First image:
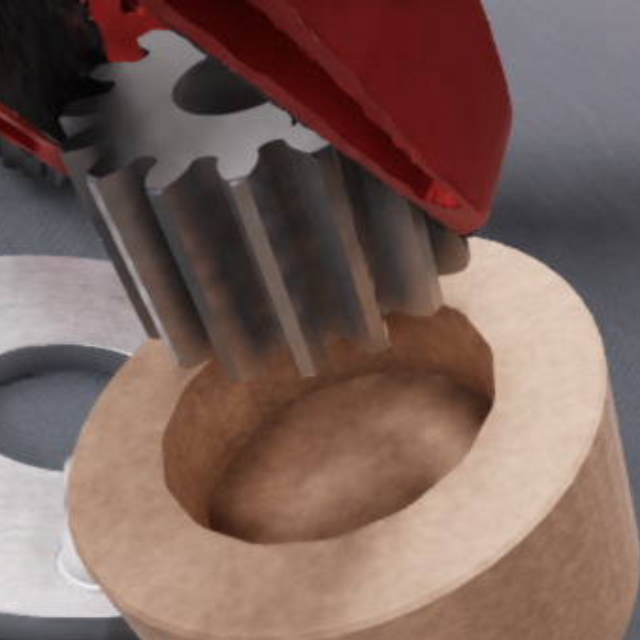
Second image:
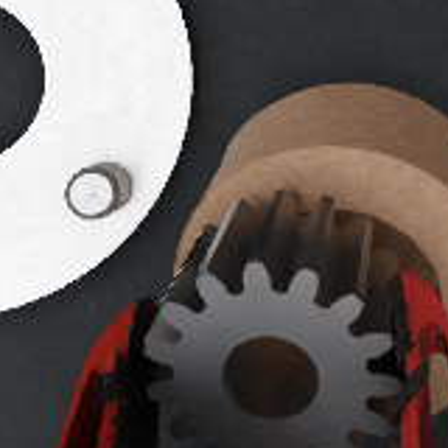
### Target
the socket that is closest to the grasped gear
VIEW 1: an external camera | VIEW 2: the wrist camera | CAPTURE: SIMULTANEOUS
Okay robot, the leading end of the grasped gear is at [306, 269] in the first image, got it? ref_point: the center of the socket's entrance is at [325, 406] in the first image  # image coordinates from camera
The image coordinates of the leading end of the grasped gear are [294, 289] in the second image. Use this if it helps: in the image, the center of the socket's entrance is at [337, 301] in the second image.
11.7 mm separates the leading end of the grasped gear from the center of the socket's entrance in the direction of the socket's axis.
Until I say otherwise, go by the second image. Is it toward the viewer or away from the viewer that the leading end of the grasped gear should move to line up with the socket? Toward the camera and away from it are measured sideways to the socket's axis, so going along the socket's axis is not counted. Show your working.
The second image: leading end at [294, 289], socket at [337, 301]
The first image: leading end at [306, 269], socket at [325, 406]
Let g be the gap along the axis, d the offset away from the second image's camera, and s the offset to the right in the second image
s ≈ -8.9 mm
In the second image it looks -0.4 mm out along the axis: 0.6 g + 0.8 d + 0.03 s = -0.4
In the first image it looks 16.4 mm out along the axis: 0.76 g - 0.24 d - 0.6 s = 16.4
Solving: g = 11.7 mm, d = -9.0 mm
Final answer: away
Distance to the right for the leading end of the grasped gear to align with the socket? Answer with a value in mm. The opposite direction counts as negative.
8.9
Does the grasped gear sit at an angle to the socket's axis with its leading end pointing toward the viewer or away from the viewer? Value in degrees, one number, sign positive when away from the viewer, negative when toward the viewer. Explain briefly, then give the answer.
Leading end at [294, 289]
20 mm back along its center line: [276, 356]
If it were straight, that would be at [273, 361]
The difference has a component of 5.7 px toward the viewer
At about 4.83 px/mm, that's 5.7 / 4.83 = 1.2 mm
Its back end leans asin(1.2 / 20) = 3° that way, so its leading end points away from the viewer
Final answer: 3
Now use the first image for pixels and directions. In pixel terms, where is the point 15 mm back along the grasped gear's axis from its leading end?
[270, 163]
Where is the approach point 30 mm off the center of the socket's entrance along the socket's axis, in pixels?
[235, 208]
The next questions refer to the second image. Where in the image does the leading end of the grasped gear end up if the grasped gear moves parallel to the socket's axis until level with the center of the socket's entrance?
[304, 255]
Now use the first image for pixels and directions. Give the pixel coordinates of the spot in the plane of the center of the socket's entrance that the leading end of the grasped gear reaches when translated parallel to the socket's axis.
[335, 339]
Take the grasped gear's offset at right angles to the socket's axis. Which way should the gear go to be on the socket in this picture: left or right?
left
